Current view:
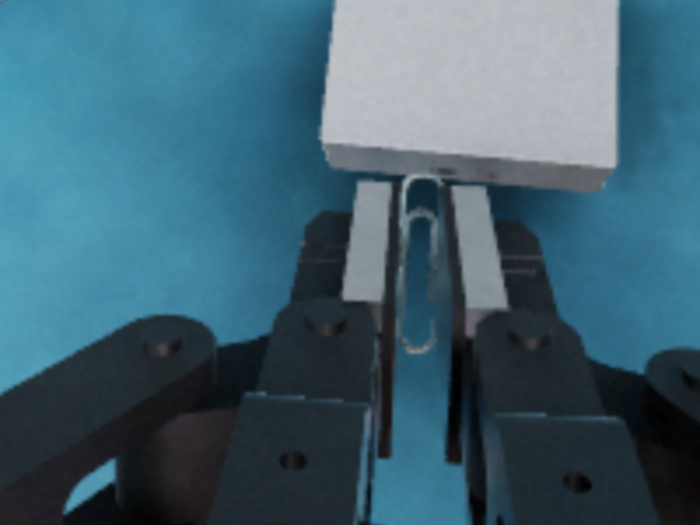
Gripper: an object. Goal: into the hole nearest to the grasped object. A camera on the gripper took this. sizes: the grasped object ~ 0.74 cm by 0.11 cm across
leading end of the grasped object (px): [424, 171]
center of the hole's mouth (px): [463, 173]
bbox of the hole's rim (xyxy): [434, 168, 494, 177]
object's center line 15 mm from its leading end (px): [418, 266]
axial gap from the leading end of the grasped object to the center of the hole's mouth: 1.4 mm
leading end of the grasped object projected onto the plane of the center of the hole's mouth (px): [425, 162]
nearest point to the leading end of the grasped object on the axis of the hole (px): [463, 181]
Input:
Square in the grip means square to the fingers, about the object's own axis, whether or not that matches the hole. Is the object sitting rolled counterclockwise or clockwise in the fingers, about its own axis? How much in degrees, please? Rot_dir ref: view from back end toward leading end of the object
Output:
Hard to tell from this view: somewhere between 24° clockwise and 12° counterclockwise. A closer look or another angle would help.
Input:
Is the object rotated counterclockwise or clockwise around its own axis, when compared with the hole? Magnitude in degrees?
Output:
Can't tell exactly from this view: probably between 27° clockwise and 9° counterclockwise. A closer look or another angle would help.
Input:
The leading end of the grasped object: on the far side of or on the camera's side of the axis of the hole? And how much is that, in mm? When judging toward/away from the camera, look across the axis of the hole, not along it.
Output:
Hard to tell from this view: probably between 9.0 mm to the camera's side and 2.0 mm to the far side. A closer look or another angle would help.
